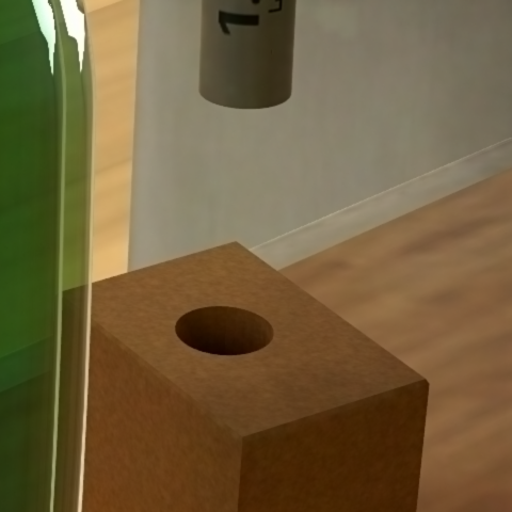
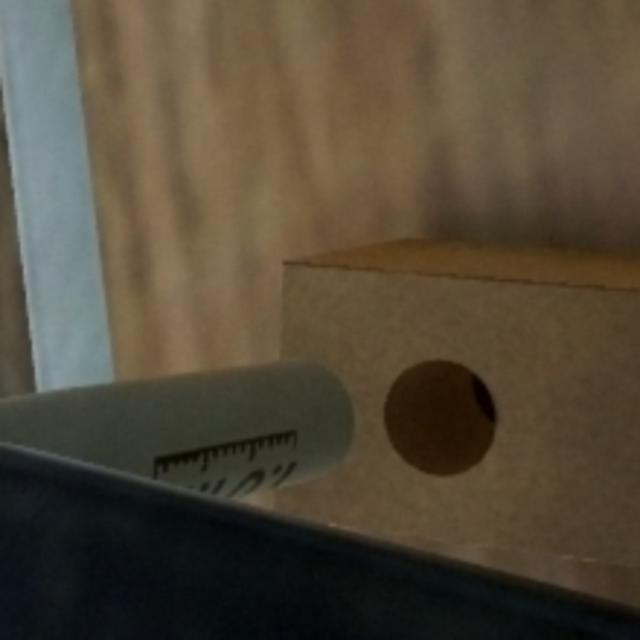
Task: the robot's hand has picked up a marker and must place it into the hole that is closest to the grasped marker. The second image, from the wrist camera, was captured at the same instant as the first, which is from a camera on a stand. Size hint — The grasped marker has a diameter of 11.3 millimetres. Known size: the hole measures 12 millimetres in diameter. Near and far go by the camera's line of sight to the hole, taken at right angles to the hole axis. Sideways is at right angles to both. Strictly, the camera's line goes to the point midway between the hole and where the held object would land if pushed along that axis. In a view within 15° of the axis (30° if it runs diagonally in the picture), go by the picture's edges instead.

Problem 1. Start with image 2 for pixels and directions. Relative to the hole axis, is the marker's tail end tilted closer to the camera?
no

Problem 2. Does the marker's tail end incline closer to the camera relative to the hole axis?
no

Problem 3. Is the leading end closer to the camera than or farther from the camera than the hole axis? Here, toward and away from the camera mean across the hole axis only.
farther

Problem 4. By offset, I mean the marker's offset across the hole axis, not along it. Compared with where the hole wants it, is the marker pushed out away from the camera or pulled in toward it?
Pushed out

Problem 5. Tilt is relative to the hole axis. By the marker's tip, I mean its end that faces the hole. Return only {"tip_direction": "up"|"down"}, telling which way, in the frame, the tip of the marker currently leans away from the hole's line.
{"tip_direction": "down"}
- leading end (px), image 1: (244, 93)
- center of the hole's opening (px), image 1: (224, 330)
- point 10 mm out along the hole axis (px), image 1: (229, 258)
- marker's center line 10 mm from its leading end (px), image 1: (248, 13)
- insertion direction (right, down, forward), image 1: [-0.03, 0.85, 0.52]
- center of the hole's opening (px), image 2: (439, 417)
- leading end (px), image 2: (300, 418)
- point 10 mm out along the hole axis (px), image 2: (408, 430)
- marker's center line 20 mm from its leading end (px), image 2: (194, 438)
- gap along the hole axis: 29.8 mm
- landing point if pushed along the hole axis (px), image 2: (406, 380)
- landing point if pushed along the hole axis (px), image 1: (229, 310)
